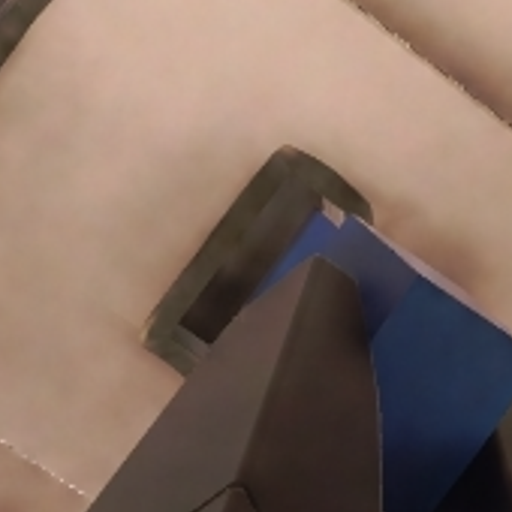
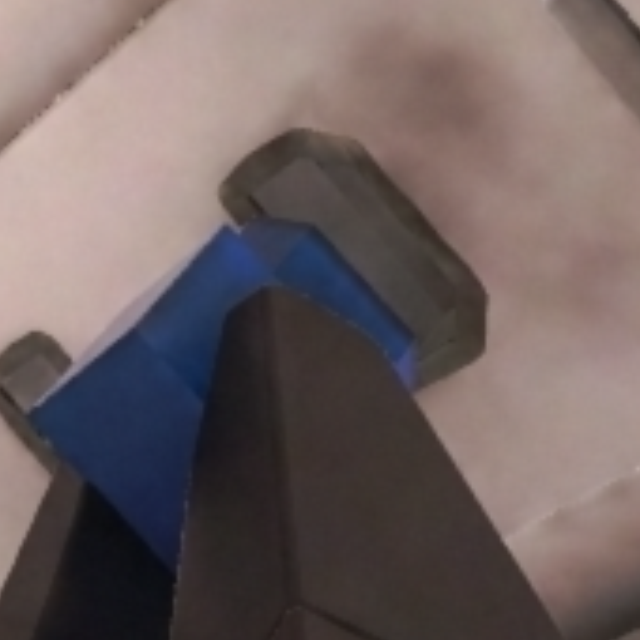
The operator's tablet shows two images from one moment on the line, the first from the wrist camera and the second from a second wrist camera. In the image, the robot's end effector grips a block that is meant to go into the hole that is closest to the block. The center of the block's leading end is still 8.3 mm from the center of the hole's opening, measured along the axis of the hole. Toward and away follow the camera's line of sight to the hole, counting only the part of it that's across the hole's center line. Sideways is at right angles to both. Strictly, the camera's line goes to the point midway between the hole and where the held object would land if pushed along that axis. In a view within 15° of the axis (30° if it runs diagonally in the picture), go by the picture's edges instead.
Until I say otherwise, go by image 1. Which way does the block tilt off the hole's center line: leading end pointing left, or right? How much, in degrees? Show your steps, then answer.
Leading end at (294, 316)
20 mm back along its center line: (370, 407)
If it were straight, that would be at (353, 393)
The difference has a component of 17.6 px right
At about 13.3 px/mm, that's 17.6 / 13.3 = 1.3 mm
Its rear end leans asin(1.3 / 20) = 4° that way, so its leading end points left
=> Left, 4 degrees
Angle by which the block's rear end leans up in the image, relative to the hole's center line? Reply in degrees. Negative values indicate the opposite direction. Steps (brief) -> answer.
Leading end at (294, 316)
20 mm back along its center line: (370, 407)
If it were straight, that would be at (353, 393)
The difference has a component of 15.5 px down in the image
At about 13.17 px/mm, that's 15.5 / 13.17 = 1.2 mm
Its rear end leans asin(1.2 / 20) = 3° that way, so its leading end points up in the image
=> -3
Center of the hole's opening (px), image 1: (271, 284)
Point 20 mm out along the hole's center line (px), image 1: (322, 351)
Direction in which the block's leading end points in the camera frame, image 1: [-0.24, -0.19, 0.95]
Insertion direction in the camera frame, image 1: [-0.18, -0.14, 0.97]
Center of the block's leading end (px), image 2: (325, 310)
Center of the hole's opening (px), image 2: (363, 258)
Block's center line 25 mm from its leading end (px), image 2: (188, 486)
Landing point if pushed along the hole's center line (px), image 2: (371, 256)
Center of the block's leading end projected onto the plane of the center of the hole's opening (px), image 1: (275, 290)
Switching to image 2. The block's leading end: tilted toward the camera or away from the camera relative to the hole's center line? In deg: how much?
Away, 5 degrees
